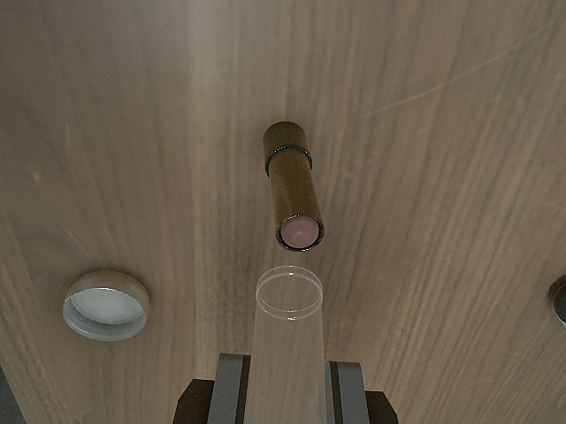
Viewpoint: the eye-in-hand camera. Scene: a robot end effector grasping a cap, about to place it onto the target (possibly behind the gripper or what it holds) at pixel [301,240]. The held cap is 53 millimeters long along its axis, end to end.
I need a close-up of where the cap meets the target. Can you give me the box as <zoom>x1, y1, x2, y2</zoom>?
<zoom>180, 190, 400, 410</zoom>
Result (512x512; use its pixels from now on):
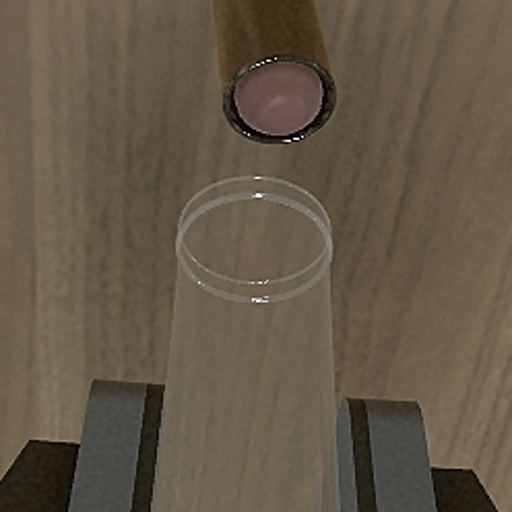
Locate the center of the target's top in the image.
(282, 118)
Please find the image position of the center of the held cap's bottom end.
(254, 231)
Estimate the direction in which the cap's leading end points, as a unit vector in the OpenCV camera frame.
[0.03, -0.59, 0.80]
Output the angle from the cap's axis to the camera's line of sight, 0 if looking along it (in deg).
46 degrees
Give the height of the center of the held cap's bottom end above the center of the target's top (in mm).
15 mm
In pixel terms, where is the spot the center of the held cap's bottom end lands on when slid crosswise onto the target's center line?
(297, 204)
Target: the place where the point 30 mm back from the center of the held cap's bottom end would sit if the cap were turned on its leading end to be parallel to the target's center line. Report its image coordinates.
(283, 459)
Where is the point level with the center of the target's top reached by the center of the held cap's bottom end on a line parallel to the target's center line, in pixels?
(243, 144)
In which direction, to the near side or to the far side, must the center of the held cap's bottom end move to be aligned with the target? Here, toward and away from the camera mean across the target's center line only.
near side
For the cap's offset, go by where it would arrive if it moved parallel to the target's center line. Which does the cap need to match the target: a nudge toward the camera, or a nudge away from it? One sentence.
It needs a nudge toward the camera.
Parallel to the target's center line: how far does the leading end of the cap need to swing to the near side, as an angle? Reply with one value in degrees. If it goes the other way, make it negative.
1
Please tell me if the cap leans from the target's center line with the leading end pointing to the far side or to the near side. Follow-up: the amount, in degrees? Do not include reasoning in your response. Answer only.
far side, 1 degree
